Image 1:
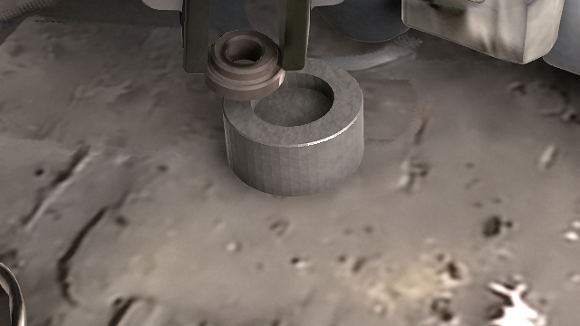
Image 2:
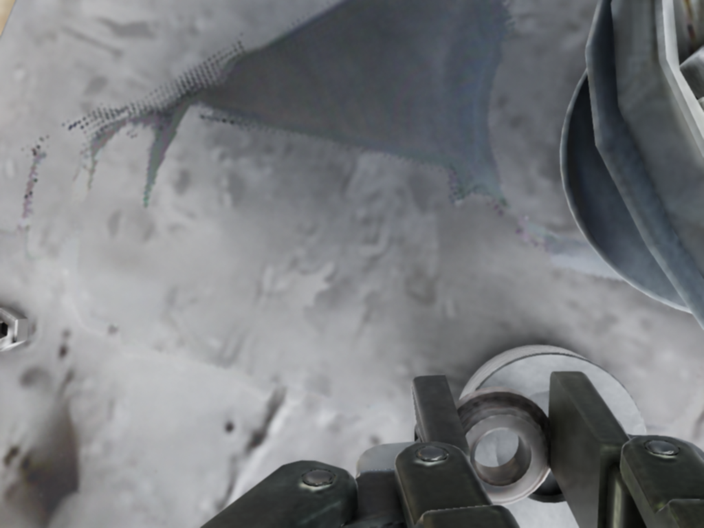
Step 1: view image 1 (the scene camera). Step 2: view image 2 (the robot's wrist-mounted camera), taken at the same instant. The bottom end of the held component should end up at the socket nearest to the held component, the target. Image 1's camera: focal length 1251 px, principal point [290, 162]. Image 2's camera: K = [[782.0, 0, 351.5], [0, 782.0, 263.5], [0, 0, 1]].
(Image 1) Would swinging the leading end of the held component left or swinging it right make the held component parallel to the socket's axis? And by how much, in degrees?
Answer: 5° right
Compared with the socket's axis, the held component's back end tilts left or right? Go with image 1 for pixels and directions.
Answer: Right
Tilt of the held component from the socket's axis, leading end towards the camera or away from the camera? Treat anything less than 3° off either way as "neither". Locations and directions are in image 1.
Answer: Away
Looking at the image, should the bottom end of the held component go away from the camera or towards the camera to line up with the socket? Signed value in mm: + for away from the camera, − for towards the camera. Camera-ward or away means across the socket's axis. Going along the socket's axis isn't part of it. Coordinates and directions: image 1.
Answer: -2.7
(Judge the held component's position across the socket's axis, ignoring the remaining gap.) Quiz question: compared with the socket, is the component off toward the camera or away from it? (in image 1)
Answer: Away from it
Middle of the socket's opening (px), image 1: [292, 99]
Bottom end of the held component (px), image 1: [243, 73]
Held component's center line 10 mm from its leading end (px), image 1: [244, 49]
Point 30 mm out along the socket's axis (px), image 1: [287, 19]
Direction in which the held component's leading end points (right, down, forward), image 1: [-0.05, 0.68, 0.73]
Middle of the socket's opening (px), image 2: [552, 446]
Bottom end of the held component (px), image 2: [493, 441]
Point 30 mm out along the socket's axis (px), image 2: [577, 480]
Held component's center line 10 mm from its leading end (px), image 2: [501, 456]
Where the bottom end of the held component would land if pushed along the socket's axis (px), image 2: [489, 433]
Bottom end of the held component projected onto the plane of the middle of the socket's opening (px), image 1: [245, 96]
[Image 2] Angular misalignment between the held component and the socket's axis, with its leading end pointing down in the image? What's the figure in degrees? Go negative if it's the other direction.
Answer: -6
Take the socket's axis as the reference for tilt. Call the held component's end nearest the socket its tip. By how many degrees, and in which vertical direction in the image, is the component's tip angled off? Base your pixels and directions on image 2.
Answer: 6° up
